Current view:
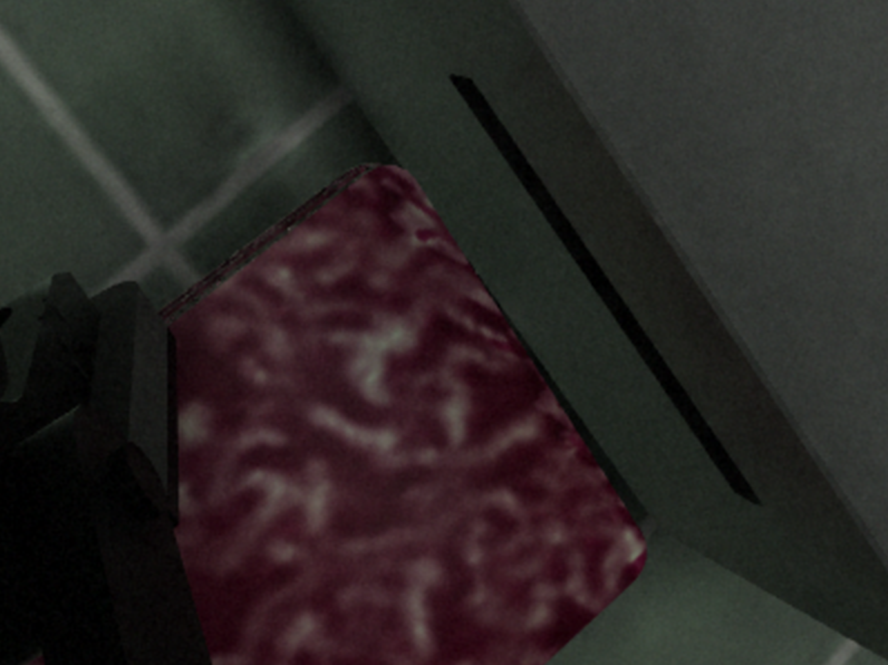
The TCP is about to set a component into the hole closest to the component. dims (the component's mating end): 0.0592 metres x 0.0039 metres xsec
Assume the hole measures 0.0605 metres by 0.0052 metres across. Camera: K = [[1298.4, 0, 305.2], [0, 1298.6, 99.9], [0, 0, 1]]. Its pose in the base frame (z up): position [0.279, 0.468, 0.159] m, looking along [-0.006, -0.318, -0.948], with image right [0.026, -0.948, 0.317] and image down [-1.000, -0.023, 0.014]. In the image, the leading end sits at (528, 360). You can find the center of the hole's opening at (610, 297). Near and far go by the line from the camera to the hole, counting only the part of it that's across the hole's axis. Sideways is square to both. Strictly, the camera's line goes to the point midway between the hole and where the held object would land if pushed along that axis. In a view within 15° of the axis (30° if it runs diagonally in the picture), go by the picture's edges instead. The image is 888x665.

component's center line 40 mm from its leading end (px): (238, 601)
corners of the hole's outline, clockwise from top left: (446, 74), (468, 74), (765, 508), (735, 493)
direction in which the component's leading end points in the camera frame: [0.79, -0.57, 0.24]
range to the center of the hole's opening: 14.6 cm
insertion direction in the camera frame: [0.76, -0.61, 0.24]
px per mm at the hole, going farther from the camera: 2.9
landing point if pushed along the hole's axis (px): (593, 301)
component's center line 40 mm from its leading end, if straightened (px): (250, 616)
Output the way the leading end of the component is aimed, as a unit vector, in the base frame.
[0.59, -0.81, 0.01]
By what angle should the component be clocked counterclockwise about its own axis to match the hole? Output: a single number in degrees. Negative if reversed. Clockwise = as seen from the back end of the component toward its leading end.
3
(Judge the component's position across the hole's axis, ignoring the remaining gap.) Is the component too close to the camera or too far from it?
Too far
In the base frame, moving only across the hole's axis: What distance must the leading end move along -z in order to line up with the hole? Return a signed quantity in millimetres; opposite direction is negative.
-5.1
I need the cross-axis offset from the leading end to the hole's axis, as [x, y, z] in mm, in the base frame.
[1.2, 1.0, 5.1]
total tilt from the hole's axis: 3°
